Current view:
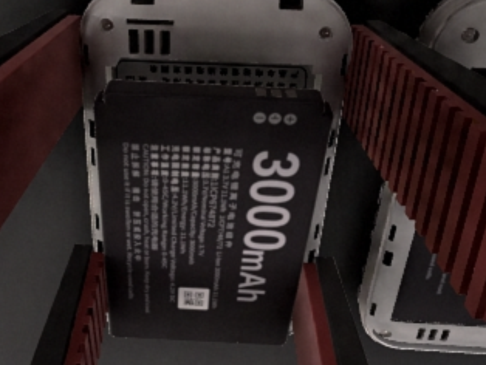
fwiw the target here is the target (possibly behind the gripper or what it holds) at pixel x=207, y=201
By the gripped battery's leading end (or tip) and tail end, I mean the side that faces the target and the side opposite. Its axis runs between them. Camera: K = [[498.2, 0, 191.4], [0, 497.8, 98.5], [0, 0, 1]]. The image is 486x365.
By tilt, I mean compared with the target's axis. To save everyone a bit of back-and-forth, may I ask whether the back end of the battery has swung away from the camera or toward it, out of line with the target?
Away
